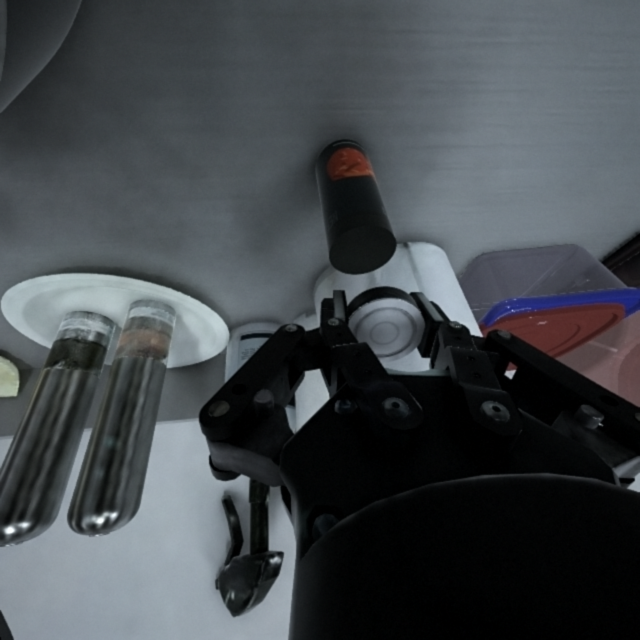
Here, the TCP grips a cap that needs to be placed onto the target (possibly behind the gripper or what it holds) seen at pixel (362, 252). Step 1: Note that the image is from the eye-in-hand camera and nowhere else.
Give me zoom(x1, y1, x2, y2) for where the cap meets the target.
zoom(290, 190, 460, 360)
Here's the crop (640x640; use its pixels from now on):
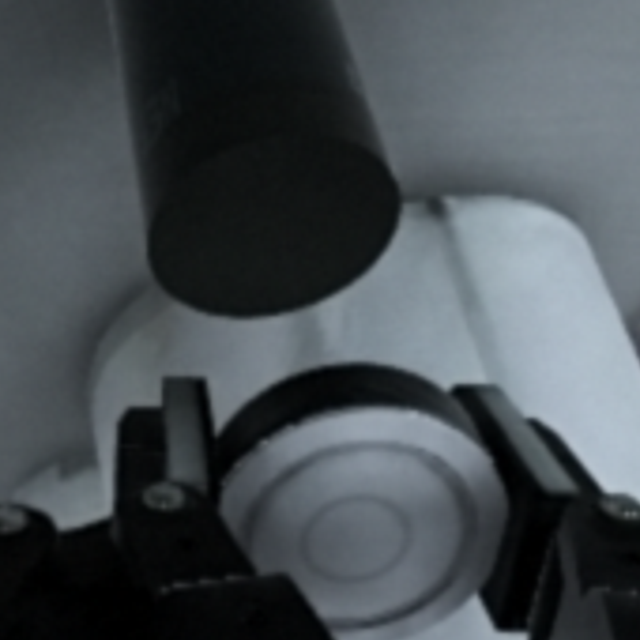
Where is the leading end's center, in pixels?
(339, 486)
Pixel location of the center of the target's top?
(273, 235)
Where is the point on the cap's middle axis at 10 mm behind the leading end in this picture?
(352, 528)
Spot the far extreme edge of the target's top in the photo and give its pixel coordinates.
(292, 313)
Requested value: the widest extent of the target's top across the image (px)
261 px
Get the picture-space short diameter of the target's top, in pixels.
175 px
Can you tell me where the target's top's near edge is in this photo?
(249, 140)
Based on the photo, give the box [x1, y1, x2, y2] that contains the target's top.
[146, 132, 401, 319]
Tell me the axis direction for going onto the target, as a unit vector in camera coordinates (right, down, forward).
[-0.10, -0.86, 0.51]
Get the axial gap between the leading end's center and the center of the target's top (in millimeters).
41.4 mm
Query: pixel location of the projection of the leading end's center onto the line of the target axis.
(326, 457)
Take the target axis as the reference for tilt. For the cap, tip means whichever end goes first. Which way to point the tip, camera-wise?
Toward the camera.
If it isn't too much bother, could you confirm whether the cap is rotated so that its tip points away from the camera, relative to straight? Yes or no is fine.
Yes
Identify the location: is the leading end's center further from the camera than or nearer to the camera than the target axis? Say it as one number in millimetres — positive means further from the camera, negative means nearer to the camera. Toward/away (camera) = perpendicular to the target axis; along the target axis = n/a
+9.1
